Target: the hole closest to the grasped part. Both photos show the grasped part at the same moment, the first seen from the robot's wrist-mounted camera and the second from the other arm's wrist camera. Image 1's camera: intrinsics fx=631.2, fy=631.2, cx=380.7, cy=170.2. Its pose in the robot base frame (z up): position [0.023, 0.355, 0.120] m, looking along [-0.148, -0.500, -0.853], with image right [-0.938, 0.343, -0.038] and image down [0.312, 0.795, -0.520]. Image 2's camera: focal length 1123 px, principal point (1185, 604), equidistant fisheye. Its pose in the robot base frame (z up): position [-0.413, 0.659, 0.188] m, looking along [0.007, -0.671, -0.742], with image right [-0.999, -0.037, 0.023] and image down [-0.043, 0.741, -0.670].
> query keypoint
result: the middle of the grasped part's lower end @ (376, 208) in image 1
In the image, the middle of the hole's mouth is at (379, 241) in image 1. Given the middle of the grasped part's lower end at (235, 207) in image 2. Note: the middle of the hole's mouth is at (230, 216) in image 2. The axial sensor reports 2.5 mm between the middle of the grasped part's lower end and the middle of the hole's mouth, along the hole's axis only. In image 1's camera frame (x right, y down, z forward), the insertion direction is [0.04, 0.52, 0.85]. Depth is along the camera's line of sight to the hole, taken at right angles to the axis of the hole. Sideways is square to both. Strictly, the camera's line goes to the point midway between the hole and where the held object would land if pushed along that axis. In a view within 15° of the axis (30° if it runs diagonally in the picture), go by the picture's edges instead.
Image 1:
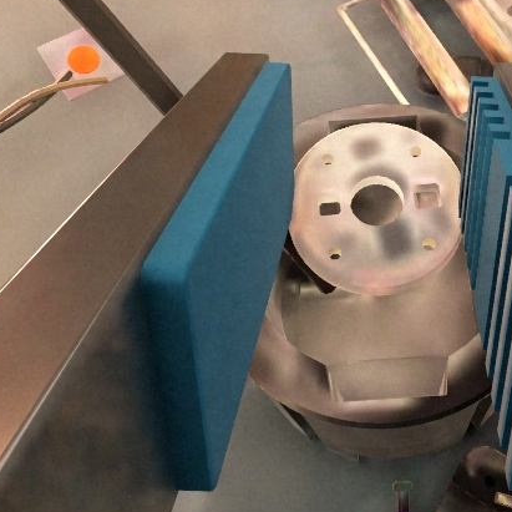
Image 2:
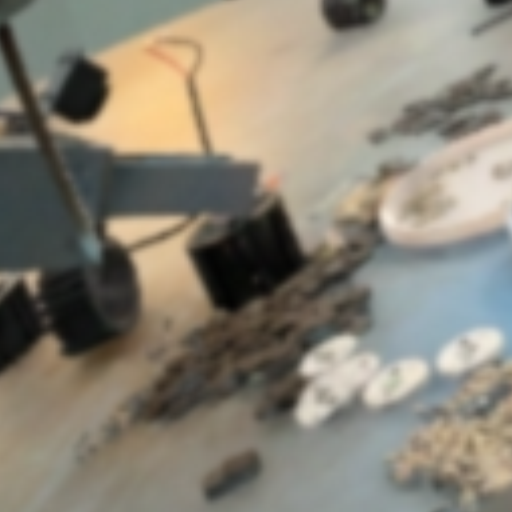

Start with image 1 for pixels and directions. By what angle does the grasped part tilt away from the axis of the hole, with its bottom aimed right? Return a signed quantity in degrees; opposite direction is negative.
-3
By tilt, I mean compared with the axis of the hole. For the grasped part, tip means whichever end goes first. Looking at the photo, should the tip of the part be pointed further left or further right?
It should be pointed further right.
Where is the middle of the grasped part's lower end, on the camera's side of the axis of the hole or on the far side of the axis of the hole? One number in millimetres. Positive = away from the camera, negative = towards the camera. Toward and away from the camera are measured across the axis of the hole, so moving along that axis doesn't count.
+4.1
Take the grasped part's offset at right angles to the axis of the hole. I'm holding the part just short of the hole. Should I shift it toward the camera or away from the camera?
I should shift it toward the camera.
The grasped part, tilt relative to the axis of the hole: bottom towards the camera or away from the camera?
away
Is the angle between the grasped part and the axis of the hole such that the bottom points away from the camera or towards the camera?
away
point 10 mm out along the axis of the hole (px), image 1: (376, 208)
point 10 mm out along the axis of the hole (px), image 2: (222, 197)
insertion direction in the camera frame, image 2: [-0.02, 0.67, 0.74]
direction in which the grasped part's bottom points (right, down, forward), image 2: [-0.04, 0.58, 0.81]
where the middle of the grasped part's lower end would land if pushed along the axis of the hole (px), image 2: (237, 211)
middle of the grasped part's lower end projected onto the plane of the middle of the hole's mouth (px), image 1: (377, 216)
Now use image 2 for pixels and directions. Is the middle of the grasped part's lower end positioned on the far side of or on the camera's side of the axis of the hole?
far side
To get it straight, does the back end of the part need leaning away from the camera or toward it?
Away from the camera
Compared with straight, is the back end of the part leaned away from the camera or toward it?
Toward the camera
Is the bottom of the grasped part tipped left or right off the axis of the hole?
right
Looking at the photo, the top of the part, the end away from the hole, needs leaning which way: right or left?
right
